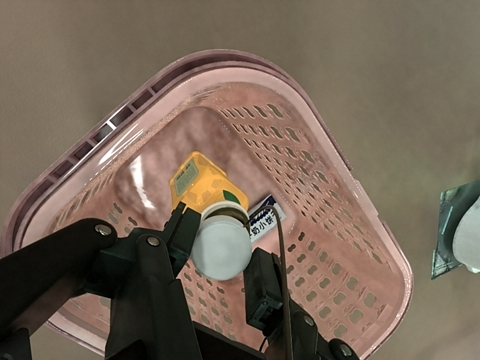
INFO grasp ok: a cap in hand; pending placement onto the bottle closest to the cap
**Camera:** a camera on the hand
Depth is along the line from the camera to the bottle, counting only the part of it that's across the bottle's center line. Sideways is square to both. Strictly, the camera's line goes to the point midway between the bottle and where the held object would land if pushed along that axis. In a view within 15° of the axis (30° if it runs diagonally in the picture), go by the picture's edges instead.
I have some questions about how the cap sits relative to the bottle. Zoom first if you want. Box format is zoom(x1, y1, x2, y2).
zoom(170, 180, 300, 310)
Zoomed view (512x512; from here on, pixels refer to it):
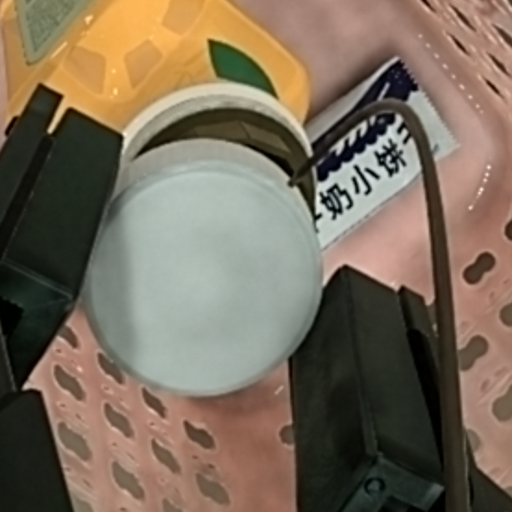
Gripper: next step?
Swing the cap's tail end 4.9 degrees to the right and 14.2 degrees further from the camera, pivoting on its leading end. Move the cap 6.8 mm to the right and 3.9 mm further from the camera. Then slide it straight on.
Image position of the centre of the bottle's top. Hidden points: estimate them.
[230, 224]
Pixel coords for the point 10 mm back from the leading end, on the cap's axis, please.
[203, 275]
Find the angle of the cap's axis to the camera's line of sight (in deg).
19.7 degrees
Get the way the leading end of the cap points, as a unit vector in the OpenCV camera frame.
[-0.13, -0.09, 0.99]
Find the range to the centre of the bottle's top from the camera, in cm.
18.2 cm
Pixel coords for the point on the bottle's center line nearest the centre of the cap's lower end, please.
[244, 251]
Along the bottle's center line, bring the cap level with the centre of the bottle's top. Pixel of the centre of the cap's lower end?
[187, 225]
